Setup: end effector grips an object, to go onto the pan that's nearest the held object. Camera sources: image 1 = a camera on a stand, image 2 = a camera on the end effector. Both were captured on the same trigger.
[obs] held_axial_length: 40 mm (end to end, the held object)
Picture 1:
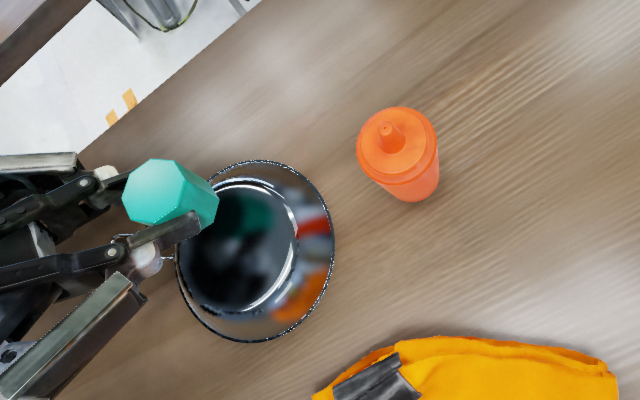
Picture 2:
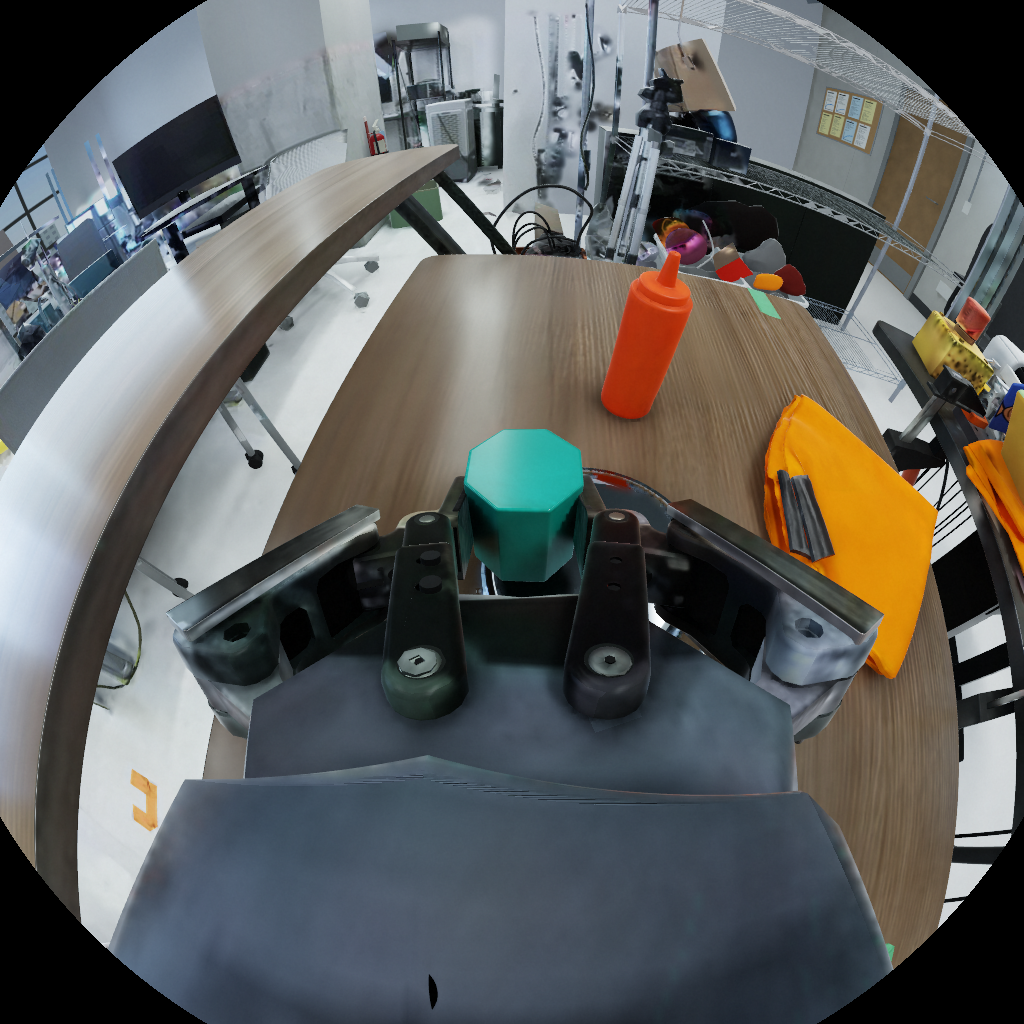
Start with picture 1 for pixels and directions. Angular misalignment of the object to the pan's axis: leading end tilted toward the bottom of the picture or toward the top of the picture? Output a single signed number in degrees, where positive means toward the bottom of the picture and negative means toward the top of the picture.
7

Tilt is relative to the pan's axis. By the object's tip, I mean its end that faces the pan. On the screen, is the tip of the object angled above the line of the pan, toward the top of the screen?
No

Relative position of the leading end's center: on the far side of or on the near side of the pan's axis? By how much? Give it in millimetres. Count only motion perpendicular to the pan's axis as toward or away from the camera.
23.0 mm to the far side

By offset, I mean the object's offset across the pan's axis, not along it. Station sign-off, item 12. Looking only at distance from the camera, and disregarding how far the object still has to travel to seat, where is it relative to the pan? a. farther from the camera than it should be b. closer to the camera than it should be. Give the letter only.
a

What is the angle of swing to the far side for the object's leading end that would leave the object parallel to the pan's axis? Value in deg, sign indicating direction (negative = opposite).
-6

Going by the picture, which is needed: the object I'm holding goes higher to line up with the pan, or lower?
lower

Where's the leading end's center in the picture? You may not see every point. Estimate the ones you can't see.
(191, 207)

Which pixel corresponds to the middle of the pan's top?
(230, 246)

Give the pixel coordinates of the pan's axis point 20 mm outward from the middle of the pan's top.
(212, 244)

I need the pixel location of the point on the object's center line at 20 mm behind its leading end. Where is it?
(174, 199)

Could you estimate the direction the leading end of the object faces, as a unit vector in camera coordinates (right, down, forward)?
[0.20, 0.27, 0.94]

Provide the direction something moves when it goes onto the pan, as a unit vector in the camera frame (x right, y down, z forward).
[0.32, 0.17, 0.93]

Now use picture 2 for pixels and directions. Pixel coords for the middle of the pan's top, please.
(596, 559)

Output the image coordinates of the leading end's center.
(524, 540)

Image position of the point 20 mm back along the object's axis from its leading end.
(525, 506)

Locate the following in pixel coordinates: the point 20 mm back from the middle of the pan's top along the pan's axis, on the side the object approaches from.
(605, 537)

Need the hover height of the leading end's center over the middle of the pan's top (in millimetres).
18.7

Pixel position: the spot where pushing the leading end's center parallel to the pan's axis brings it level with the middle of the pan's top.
(524, 560)

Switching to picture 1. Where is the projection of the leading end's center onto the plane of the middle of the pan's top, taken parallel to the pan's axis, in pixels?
(209, 211)
